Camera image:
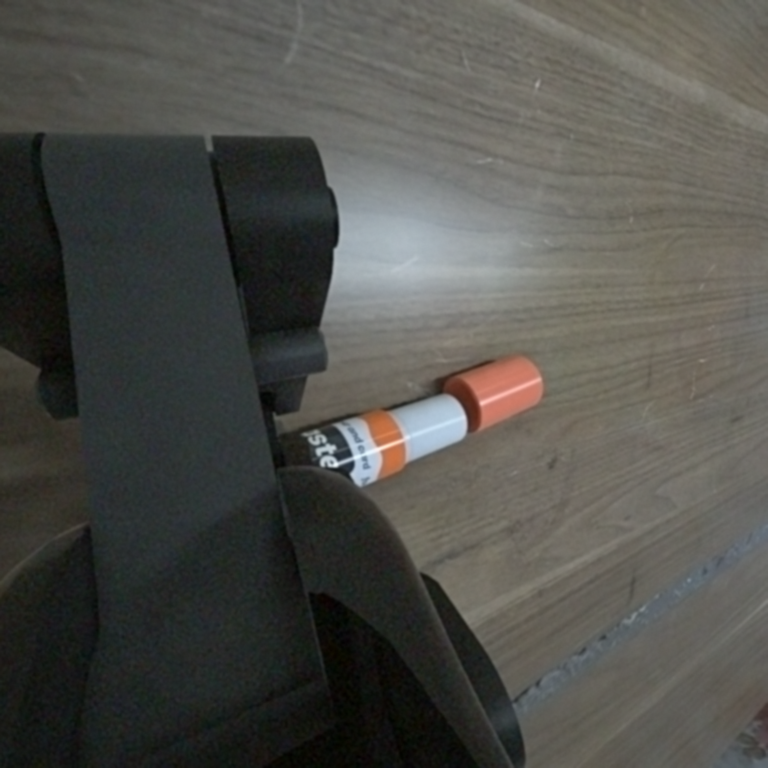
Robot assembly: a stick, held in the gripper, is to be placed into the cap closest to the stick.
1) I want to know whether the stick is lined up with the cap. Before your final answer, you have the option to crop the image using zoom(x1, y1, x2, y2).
zoom(270, 330, 530, 590)
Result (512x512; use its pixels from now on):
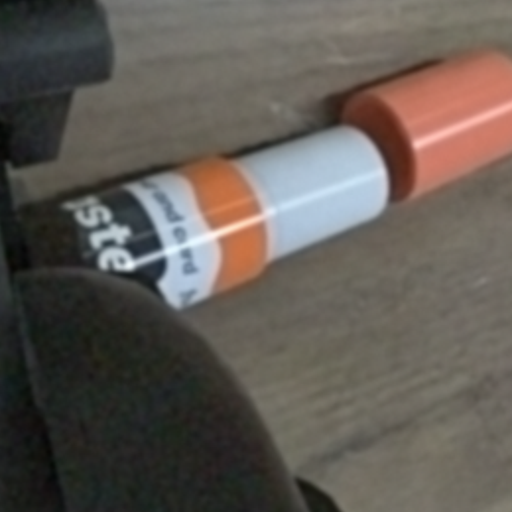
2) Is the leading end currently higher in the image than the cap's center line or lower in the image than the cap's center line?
Lower
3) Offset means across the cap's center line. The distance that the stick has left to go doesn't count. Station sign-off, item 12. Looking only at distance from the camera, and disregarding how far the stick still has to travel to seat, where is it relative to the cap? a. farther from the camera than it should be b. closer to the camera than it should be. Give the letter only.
a
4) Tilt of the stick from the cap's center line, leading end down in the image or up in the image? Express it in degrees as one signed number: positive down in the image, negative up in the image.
2
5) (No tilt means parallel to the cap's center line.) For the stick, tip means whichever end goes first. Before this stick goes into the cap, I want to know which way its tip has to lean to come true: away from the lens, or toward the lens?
Toward the lens
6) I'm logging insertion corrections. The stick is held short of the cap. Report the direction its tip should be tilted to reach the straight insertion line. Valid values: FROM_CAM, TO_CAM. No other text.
TO_CAM
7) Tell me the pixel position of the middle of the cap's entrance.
(376, 148)
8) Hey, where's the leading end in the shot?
(353, 172)
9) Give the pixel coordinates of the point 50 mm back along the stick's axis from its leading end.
(148, 247)
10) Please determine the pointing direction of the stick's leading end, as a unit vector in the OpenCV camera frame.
[0.83, -0.23, 0.51]
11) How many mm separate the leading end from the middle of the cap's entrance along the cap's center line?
6.0 mm
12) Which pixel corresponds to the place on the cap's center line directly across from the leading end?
(353, 157)
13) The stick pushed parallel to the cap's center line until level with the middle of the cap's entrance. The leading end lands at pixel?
(375, 163)
